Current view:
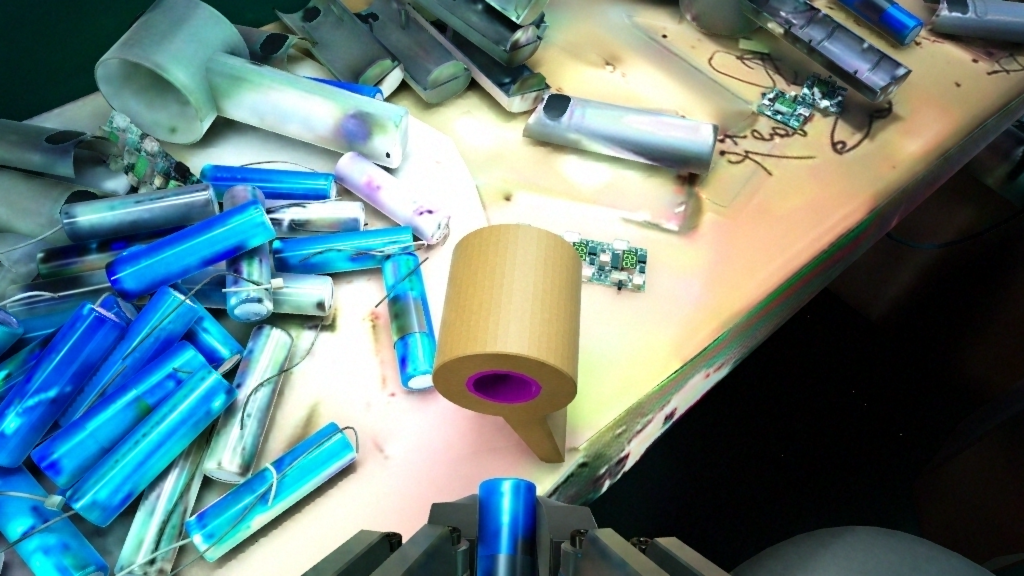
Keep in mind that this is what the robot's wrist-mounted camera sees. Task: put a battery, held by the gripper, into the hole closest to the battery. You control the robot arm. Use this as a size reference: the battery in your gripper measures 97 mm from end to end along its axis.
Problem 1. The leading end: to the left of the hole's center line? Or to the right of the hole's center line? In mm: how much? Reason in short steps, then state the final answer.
Leading end at [507, 484], hole at [503, 388]
Gap along the axis ≈ 32.3 mm
Pushed straight in, it lands at [516, 389]
Its miss has a component of 12.6 px right
Scale that way ≈ 2.98 px/mm
Offset = 12.6 / 2.98 = 4.2 mm
Answer: Right, 4.2 mm

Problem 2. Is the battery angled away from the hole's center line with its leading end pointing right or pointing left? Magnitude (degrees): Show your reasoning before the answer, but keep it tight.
Leading end at [507, 484]
20 mm back along its center line: [505, 551]
If it were straight, that would be at [501, 550]
The difference has a component of 4.8 px right
At about 3.38 px/mm, that's 4.8 / 3.38 = 1.4 mm
Its back end leans asin(1.4 / 20) = 4° that way, so its leading end points left
Answer: Left, 4 deg

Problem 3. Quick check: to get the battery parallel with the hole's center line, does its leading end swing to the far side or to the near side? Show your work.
If it were straight, the battery would be seen about 72° from end-on
It's seen about 76° from end-on
Its back end leans 76 - 72 = 4° to the far side, so its leading end points to the near side
Answer: Far side
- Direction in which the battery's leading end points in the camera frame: [0.02, -0.87, 0.50]
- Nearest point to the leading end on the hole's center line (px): [494, 482]
